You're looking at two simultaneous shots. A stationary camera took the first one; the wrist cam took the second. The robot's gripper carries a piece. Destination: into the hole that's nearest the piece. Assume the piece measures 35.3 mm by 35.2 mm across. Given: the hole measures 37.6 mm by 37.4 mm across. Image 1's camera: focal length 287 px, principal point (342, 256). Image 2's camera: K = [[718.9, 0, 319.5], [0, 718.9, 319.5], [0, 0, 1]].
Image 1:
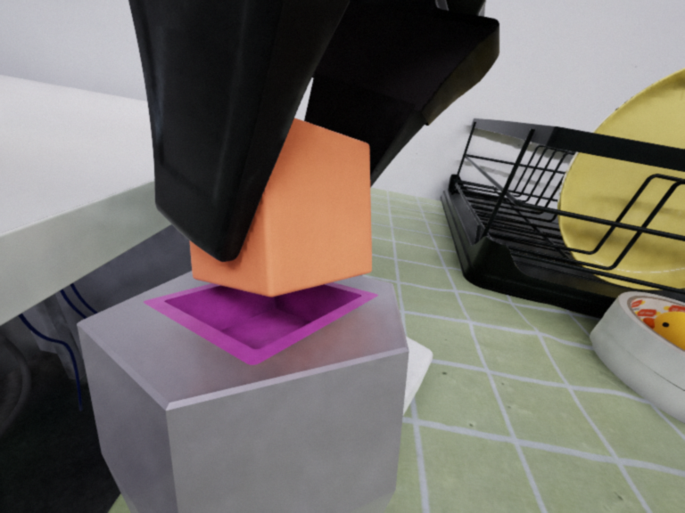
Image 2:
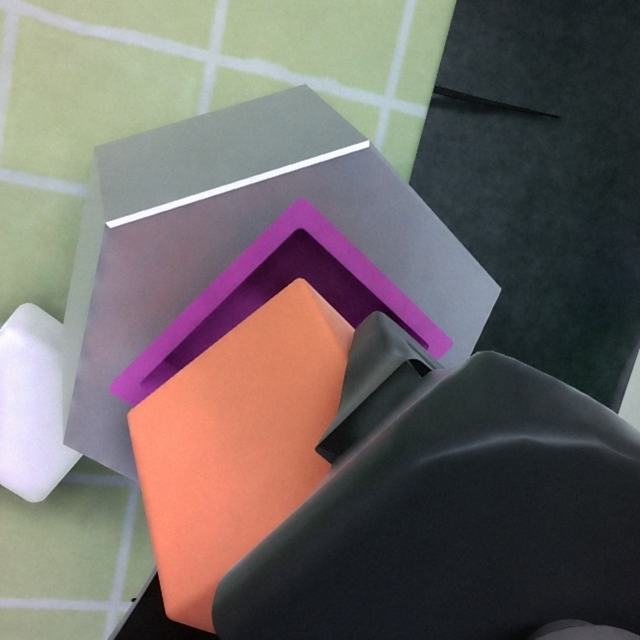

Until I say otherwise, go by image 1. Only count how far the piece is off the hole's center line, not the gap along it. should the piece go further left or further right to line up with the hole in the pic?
further left
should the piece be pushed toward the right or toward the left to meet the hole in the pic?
toward the left
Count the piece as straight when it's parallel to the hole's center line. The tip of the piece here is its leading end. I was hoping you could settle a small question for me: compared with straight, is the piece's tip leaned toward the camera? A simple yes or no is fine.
Yes
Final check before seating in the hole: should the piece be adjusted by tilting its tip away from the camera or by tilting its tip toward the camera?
It should be adjusted by tilting its tip 8° away from the camera.
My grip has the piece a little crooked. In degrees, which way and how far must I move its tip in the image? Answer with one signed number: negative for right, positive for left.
2°
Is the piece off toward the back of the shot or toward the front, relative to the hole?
Toward the back
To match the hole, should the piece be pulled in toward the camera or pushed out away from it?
Pulled in
